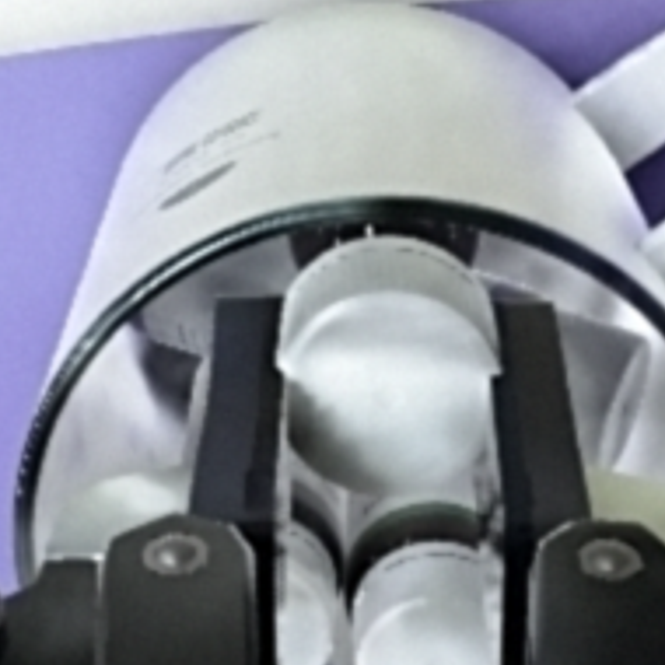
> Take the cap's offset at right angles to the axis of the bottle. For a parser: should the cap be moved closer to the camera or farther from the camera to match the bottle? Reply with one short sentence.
It should be moved farther from the camera.
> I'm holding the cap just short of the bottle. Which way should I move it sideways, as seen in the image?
Right.
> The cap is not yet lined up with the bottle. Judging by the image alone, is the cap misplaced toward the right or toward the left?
Toward the left
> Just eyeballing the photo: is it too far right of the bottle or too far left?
It's too far left.
